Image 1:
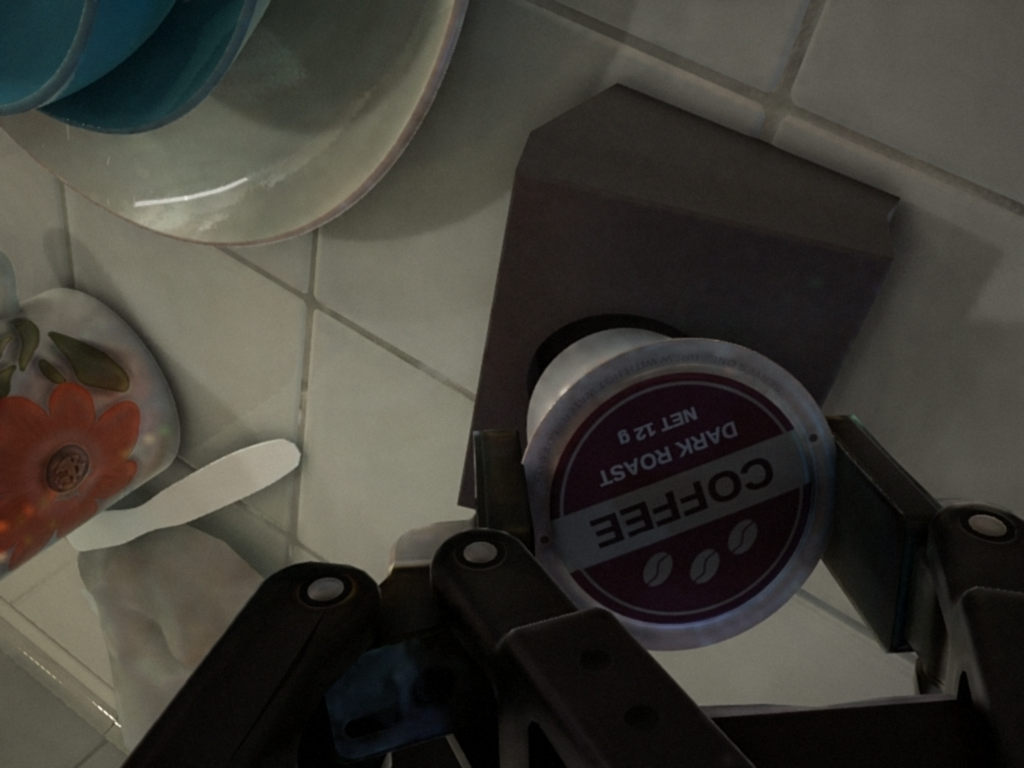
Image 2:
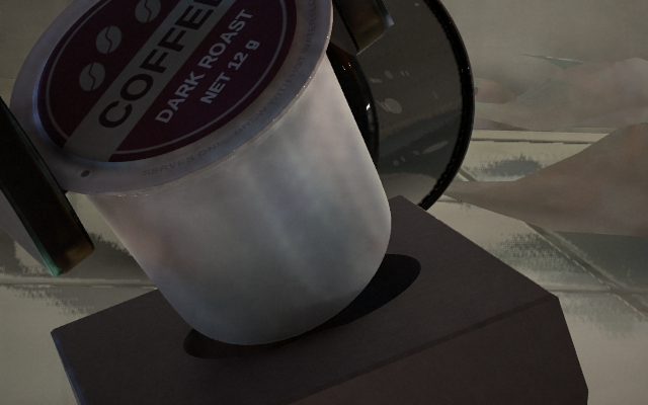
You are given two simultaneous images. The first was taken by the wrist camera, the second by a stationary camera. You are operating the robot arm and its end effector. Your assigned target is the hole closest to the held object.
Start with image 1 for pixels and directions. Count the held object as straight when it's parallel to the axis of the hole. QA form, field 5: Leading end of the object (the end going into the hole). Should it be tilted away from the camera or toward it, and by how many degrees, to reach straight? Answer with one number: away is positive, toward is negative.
-28°
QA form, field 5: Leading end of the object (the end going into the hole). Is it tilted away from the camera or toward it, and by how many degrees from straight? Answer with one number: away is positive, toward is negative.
28°
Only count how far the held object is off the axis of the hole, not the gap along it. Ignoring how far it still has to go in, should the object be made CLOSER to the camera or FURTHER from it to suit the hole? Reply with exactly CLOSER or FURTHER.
FURTHER
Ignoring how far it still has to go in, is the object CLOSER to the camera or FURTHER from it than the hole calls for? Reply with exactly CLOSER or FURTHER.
CLOSER
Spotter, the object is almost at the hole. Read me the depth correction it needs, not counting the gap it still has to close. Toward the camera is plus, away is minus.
-0.9 mm
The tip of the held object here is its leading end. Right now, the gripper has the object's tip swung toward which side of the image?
Left
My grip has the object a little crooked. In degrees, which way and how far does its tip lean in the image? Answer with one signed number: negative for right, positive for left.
14°
